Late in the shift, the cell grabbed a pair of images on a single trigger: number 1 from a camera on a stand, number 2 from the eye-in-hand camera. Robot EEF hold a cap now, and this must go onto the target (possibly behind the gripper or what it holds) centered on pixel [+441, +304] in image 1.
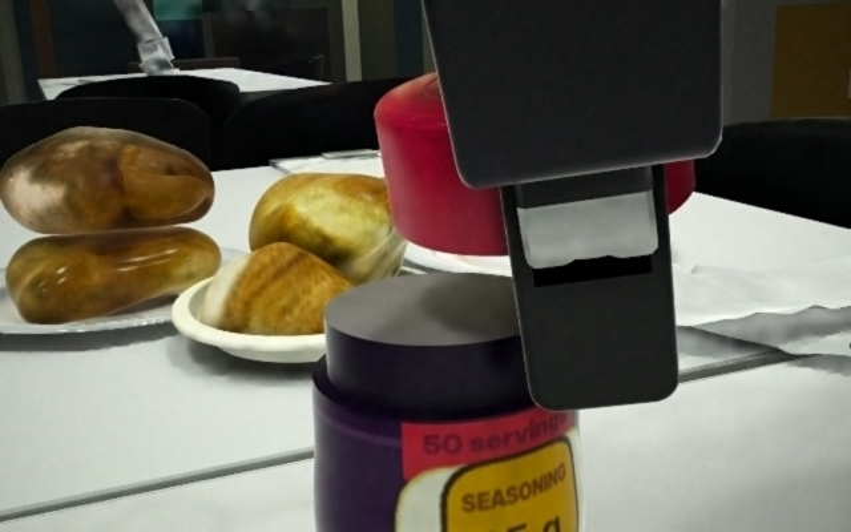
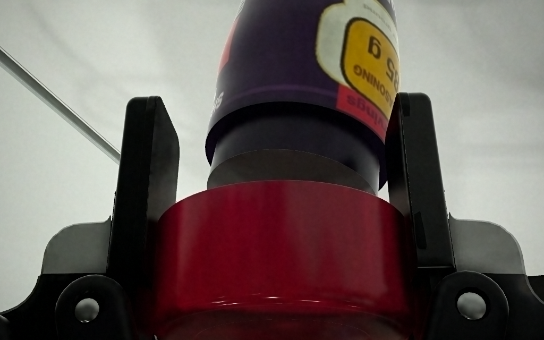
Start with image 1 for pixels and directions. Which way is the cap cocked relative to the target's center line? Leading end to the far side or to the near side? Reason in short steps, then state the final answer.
If it were straight, the cap would be seen about 79° from end-on
It's seen about 71° from end-on
Its back end leans 79 - 71 = 8° to the near side, so its leading end points to the far side
So: Far side
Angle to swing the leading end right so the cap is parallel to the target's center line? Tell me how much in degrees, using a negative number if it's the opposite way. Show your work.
Leading end at [539, 197]
10 mm back along its center line: [532, 140]
If it were straight, that would be at [539, 138]
The difference has a component of 7.4 px left
At about 6.07 px/mm, that's 7.4 / 6.07 = 1.2 mm
Its back end leans asin(1.2 / 10) = 7° that way, so its leading end points right
So: -7
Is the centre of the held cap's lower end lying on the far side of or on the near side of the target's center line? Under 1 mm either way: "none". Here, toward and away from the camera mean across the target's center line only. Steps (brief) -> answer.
Image 1: leading end at [539, 197], target at [441, 304]
Image 2: leading end at [281, 235], target at [291, 200]
Let g be the gap along the axis, d the offset away from image 1's camera, and s the offset to the right in image 1
s ≈ 17.4 mm
In image 1 it looks 17.4 mm out along the axis: 0.95 g + 0.3 d - 0.02 s = 17.4
In image 2 it looks -0.9 mm across the axis (right is positive): -0.99 d - 0.13 s = -0.9
Solving: g = 19.1 mm, d = -1.4 mm
So: Near side
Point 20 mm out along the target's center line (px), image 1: [437, 193]
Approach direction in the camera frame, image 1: [0.04, 0.96, 0.26]
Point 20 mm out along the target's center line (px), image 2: [280, 275]
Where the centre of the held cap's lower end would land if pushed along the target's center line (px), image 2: [293, 159]
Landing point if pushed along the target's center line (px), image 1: [540, 304]
